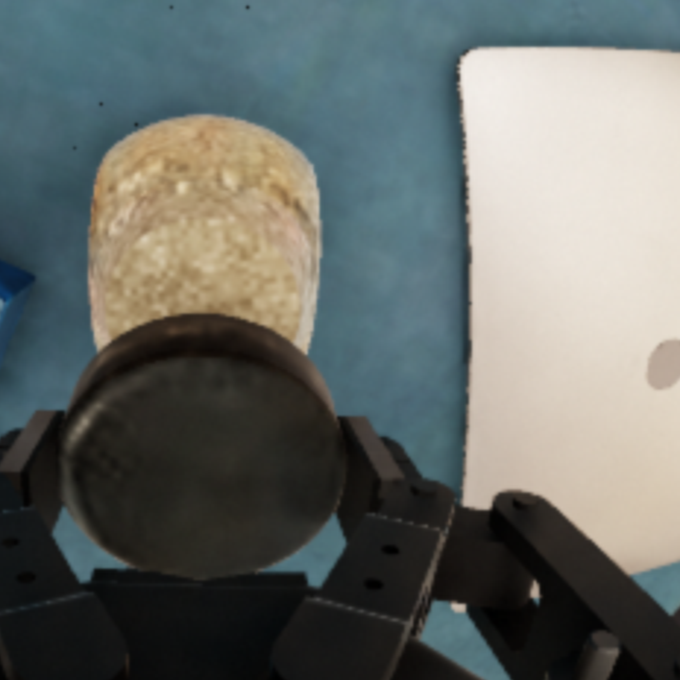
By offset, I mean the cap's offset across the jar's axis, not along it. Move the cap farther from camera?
No
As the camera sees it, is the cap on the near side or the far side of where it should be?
the far side
